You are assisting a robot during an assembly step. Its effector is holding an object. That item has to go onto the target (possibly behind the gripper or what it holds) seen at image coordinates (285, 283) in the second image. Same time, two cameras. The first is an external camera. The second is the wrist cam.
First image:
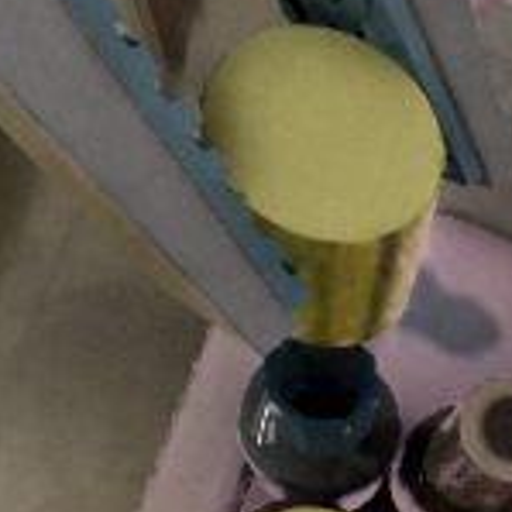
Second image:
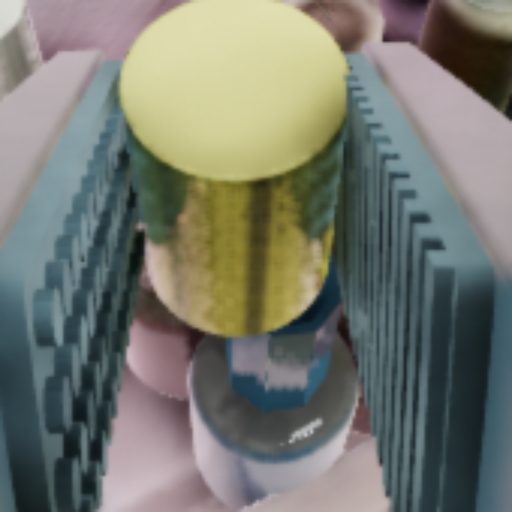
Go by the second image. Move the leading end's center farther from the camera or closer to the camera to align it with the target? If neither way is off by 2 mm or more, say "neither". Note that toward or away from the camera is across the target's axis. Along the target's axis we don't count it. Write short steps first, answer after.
The second image: leading end at [237, 254], target at [285, 283]
The first image: leading end at [325, 266], target at [322, 377]
Let g be the gap along the axis, d the offset away from the second image's camera, and s the offset to the right in the second image
s ≈ -6.2 mm
In the second image it looks 2.8 mm out along the axis: 0.43 g + 0.9 d + 0.04 s = 2.8
In the first image it looks 14.0 mm out along the axis: 0.22 g - 0.76 d - 0.61 s = 14.0
Solving: g = 21.9 mm, d = -7.1 mm
=> Farther

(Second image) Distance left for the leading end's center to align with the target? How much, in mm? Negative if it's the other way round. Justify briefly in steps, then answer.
Leading end at [237, 254], target at [285, 283]
Gap along the axis ≈ 22.2 mm
Pushed straight on, it lands at [236, 328]
Its miss has a component of 45.8 px left
Scale that way ≈ 7.45 px/mm
Offset = 45.8 / 7.45 = 6.1 mm
=> -6.1

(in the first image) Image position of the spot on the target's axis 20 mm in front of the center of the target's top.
[322, 343]

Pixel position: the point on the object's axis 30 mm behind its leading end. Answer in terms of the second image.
[235, 112]

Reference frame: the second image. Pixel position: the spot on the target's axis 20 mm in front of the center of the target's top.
[292, 212]

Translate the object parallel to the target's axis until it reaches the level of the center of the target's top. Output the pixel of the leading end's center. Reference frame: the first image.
[325, 315]

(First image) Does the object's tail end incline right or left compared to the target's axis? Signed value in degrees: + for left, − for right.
0

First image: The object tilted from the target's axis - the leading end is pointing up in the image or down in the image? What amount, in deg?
Down, 1°

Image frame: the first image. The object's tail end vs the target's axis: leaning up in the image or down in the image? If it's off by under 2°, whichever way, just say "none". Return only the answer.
none

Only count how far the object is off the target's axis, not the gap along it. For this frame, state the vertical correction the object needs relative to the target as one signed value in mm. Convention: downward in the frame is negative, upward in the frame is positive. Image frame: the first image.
-9.4 mm
